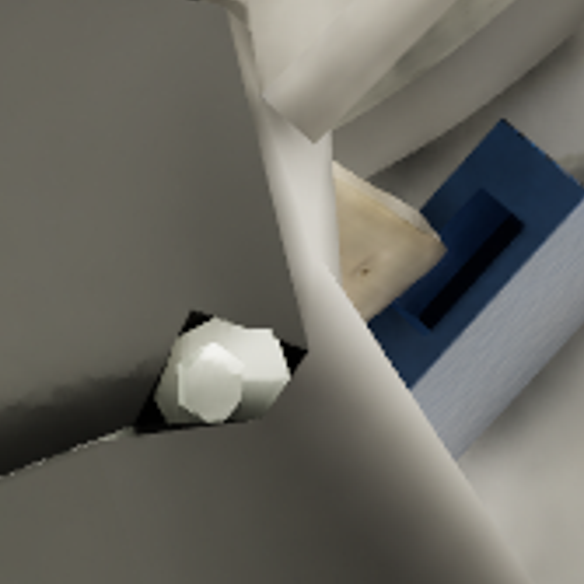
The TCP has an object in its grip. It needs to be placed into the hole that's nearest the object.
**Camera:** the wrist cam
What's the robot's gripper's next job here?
Twist the object 9° counterclockwise, as seen from its rear end. Shift the object 0.011 m right and 0.002 m toward the top of the picture. Then push it straight in.
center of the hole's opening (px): (452, 261)
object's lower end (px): (388, 277)
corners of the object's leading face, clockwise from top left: (328, 298), (420, 221), (448, 256), (355, 333)
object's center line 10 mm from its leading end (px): (368, 264)
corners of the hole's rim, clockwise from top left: (480, 185), (526, 225), (424, 337), (381, 296)
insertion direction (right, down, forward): [0.50, 0.33, 0.80]
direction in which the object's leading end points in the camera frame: [0.51, 0.33, 0.80]
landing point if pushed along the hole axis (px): (394, 281)
